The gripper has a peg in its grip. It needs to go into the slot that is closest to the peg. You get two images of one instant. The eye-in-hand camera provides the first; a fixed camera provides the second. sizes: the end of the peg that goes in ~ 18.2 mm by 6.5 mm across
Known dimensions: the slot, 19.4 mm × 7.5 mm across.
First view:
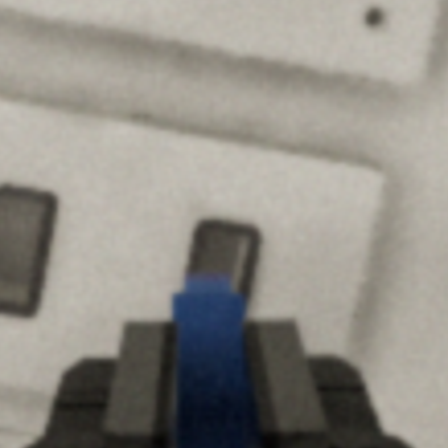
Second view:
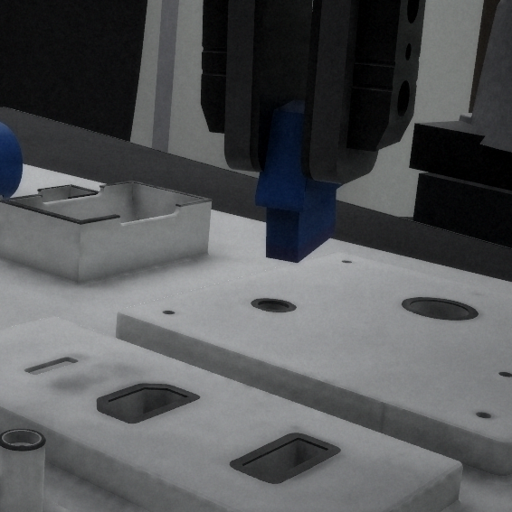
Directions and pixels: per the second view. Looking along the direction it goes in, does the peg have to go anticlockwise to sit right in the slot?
No
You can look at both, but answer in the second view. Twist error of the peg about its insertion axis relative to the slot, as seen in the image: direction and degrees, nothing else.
counterclockwise 11°
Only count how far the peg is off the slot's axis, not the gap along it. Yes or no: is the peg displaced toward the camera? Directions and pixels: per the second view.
No
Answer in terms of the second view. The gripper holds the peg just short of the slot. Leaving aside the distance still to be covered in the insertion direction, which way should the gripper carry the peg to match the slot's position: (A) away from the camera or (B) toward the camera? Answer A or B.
B
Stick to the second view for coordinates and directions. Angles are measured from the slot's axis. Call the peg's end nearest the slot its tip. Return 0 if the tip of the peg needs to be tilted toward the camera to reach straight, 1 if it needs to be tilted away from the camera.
0
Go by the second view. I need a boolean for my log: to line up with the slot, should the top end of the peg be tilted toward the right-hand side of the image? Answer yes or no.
yes
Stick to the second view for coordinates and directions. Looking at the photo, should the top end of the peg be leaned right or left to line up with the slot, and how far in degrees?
Right, 4°
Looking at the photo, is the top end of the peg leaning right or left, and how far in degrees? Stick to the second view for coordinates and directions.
Left, 4°
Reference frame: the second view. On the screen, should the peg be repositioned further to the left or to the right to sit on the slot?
It should be repositioned further to the right.
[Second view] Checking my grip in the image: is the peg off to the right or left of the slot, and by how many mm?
Left, 1.3 mm
